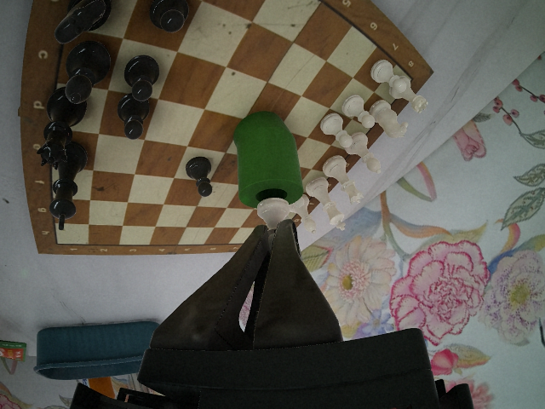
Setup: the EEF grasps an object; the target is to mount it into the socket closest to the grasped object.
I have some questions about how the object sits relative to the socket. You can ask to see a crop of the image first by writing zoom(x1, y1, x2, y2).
zoom(230, 160, 330, 260)
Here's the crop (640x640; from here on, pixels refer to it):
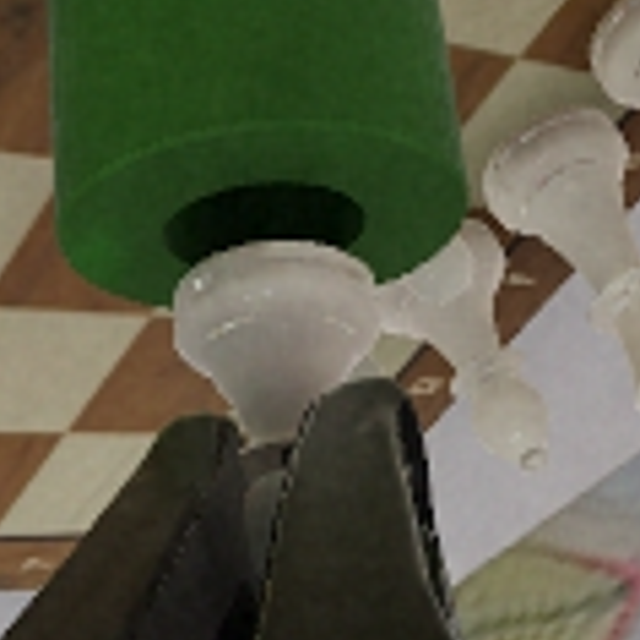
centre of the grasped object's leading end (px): (274, 291)
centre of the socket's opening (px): (264, 230)
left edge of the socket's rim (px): (162, 240)
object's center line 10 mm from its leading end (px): (284, 408)
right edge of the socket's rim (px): (365, 220)
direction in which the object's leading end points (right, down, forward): [-0.07, -0.86, 0.50]
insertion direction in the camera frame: [-0.09, -0.91, 0.41]
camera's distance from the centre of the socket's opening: 14.3 cm
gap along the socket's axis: 7.3 mm
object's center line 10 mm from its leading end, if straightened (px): (286, 413)
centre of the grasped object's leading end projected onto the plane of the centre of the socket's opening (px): (266, 206)
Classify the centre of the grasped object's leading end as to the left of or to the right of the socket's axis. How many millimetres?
right, 0.3 mm
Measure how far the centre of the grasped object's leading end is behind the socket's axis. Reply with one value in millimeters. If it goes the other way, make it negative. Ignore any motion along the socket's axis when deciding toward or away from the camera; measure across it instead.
-4.2
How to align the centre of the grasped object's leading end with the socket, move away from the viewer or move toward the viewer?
away
